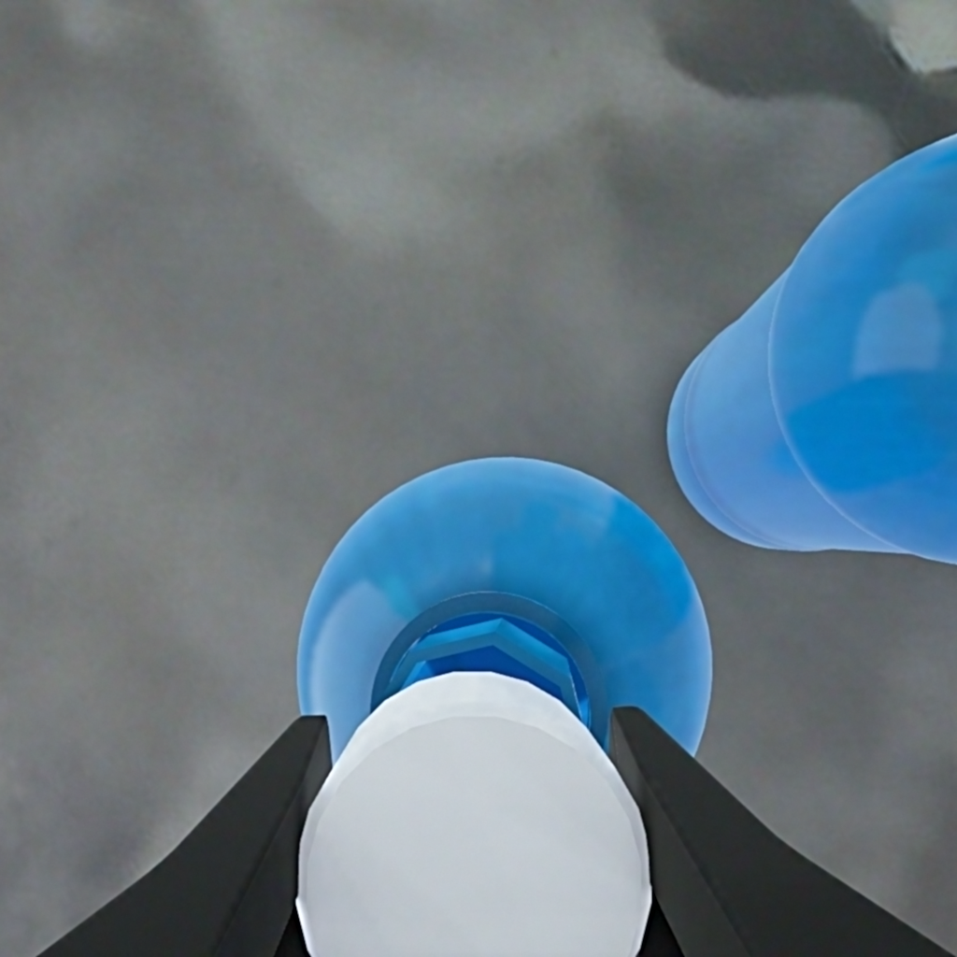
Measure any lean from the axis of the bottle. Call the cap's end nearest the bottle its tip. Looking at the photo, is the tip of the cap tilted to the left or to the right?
To the left.

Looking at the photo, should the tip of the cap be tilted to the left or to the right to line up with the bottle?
To the right.

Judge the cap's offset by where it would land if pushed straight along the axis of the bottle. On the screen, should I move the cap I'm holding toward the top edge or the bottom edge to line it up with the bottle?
top

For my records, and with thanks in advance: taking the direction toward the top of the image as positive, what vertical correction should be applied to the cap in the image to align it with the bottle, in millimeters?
+6.8 mm
